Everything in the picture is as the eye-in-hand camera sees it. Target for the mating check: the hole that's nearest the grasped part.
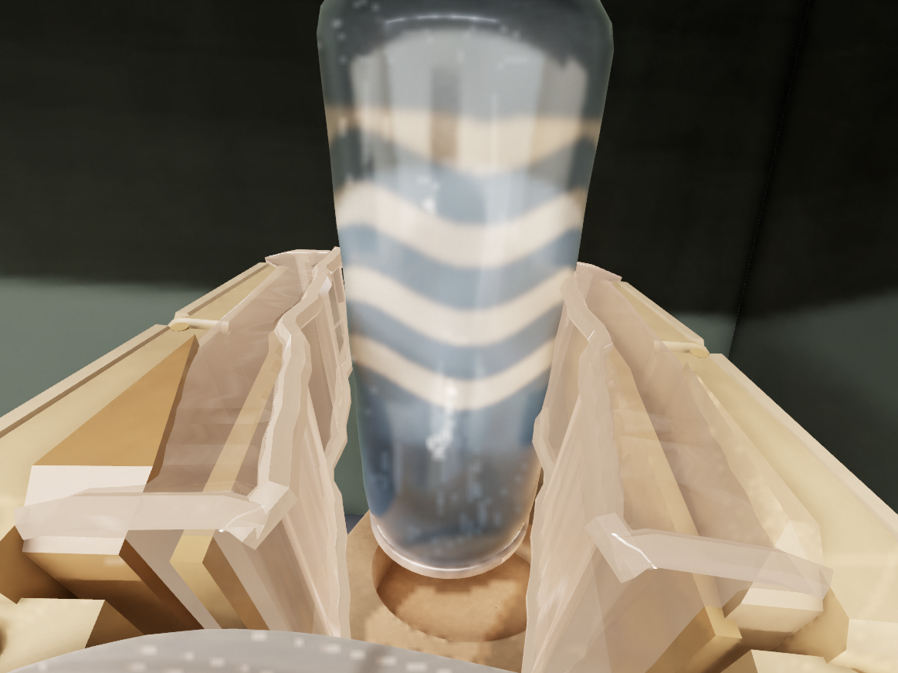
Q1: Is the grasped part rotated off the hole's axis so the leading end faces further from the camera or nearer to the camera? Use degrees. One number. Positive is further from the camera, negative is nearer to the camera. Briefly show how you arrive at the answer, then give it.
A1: If it were straight, the grasped part would be seen about 56° from end-on
It's seen about 41° from end-on
Its tail end leans 56 - 41 = 15° nearer to the camera, so its leading end points further from the camera
Final answer: 15

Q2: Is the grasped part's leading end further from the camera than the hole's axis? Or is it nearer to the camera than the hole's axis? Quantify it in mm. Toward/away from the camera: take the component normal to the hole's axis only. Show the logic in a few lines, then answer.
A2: Leading end at (450, 507), hole at (467, 559)
Gap along the axis ≈ 6.8 mm
Pushed straight in, it lands at (449, 525)
Its miss has a component of 33.8 px further from the camera
Scale that way ≈ 2.1 px/mm
Offset = 33.8 / 2.1 = 16.1 mm
Final answer: 16.1 mm further

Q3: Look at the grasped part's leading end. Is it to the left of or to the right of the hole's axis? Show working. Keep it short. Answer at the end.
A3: Leading end at (450, 507), hole at (467, 559)
Gap along the axis ≈ 6.8 mm
Pushed straight in, it lands at (449, 525)
Its miss has a component of 19.6 px to the left
Scale that way ≈ 3.18 px/mm
Offset = 19.6 / 3.18 = 6.2 mm
Final answer: Left

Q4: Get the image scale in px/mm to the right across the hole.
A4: 3.4

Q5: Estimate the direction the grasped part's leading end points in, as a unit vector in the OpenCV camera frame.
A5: [-0.04, 0.86, 0.51]

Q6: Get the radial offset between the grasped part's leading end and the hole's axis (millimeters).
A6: 17.2
